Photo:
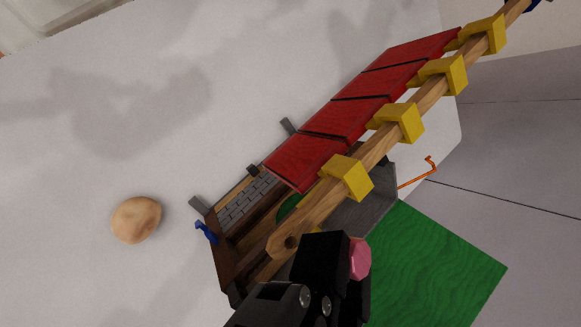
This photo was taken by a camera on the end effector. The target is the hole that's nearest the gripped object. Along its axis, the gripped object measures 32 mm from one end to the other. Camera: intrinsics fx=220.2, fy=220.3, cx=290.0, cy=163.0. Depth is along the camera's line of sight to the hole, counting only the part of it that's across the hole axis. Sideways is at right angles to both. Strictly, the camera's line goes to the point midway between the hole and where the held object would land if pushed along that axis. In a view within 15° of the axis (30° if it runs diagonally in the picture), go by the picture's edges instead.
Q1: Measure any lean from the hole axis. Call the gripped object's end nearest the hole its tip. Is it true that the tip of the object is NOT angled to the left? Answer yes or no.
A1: no

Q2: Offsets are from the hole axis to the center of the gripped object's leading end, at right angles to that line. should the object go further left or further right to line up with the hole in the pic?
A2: further left
